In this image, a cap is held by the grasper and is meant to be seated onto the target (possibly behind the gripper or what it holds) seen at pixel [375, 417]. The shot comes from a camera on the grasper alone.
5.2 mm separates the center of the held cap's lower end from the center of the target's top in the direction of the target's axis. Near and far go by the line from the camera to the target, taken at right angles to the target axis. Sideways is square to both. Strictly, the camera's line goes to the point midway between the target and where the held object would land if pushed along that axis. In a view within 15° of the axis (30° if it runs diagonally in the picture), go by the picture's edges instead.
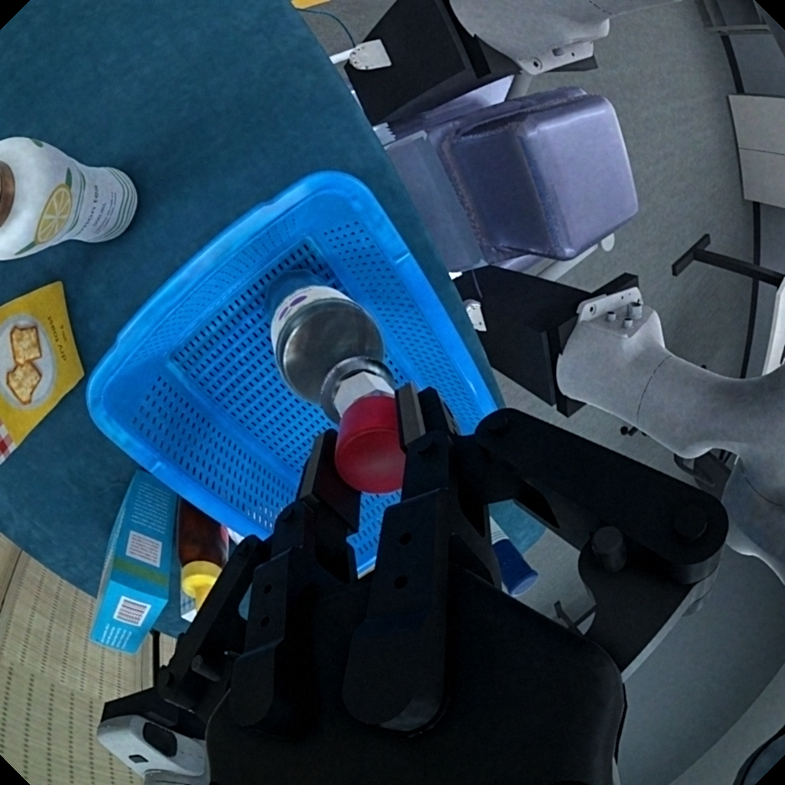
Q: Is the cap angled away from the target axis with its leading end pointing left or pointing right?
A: right
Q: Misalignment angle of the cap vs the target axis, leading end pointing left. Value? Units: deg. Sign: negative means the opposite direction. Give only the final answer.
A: -16.9
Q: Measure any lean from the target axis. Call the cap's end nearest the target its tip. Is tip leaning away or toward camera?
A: away
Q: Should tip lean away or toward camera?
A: toward
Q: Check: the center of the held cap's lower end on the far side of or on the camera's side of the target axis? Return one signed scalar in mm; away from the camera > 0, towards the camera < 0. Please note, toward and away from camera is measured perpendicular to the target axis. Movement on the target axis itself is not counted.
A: 1.9
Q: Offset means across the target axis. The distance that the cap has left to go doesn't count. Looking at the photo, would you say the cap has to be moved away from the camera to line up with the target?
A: No
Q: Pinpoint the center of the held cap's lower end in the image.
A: (378, 430)
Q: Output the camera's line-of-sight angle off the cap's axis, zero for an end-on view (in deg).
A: 32.4 degrees
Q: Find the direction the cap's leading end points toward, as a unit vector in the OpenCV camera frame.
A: [-0.04, -0.45, 0.89]
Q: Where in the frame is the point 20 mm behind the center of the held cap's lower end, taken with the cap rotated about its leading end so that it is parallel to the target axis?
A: (398, 460)
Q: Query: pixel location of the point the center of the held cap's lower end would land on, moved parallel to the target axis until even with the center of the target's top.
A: (373, 423)
